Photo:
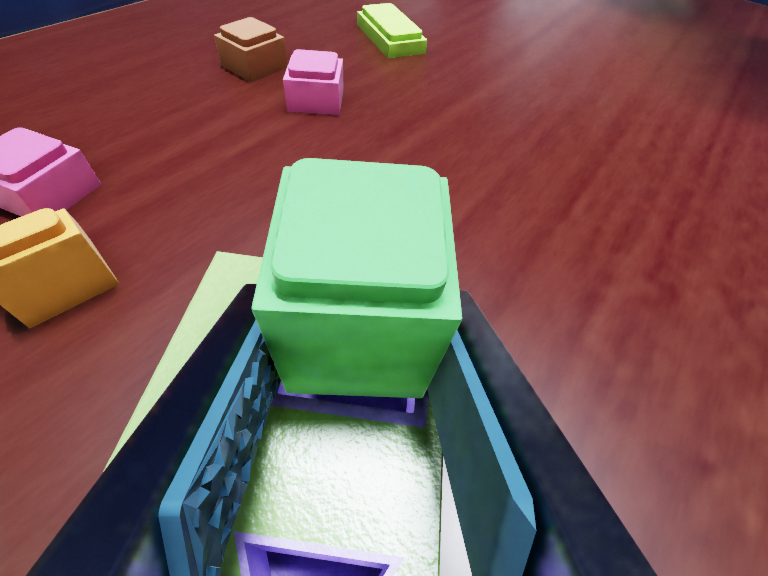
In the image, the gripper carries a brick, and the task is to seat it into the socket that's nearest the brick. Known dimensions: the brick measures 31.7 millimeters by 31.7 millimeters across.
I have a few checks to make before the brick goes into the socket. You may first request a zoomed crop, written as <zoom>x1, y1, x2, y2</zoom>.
<zoom>170, 110, 520, 460</zoom>
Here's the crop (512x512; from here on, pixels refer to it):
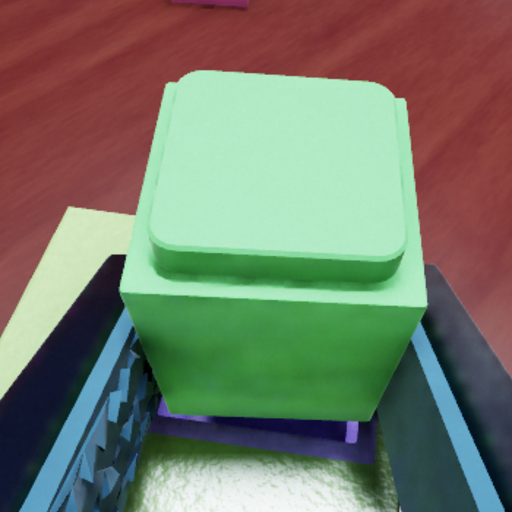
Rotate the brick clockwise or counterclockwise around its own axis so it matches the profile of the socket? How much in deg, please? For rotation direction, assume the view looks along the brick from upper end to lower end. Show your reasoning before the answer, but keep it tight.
Across its lower end, its midline runs from (182, 323) to (366, 331)
Matched to the socket, that would run from (184, 314) to (366, 341)
So it's rolled about 6° counterclockwise
=> clockwise, 6 degrees
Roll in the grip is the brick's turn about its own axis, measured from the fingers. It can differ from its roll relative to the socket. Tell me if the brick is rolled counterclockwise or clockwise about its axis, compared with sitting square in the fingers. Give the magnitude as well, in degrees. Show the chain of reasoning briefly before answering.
Across its lower end, its midline runs from (182, 323) to (366, 331)
Square in the fingers, that would run from (182, 325) to (366, 329)
So it's rolled about 2° clockwise
=> clockwise, 2 degrees
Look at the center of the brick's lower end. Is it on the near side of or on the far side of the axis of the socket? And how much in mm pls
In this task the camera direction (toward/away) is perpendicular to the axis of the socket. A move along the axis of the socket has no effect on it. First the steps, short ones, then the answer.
Lower end at (275, 327), socket at (272, 340)
Gap along the axis ≈ 3.6 mm
Pushed straight in, it lands at (275, 337)
Its miss has a component of 3.0 px to the far side
Scale that way ≈ 4.98 px/mm
Offset = 3.0 / 4.98 = 0.6 mm
=> far side, 0.6 mm
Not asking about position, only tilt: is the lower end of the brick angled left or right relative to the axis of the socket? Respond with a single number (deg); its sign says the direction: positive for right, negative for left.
-1
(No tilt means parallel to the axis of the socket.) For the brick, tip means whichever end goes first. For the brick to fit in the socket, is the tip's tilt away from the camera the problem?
Yes
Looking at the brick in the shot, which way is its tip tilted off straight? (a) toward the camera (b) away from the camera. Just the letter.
b
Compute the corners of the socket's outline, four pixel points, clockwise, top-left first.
(204, 256), (369, 279), (356, 443), (156, 414)
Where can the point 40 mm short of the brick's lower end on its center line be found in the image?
(282, 172)
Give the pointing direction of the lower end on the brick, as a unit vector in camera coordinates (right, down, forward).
[-0.07, 0.54, 0.84]
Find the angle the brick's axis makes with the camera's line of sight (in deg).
26 degrees
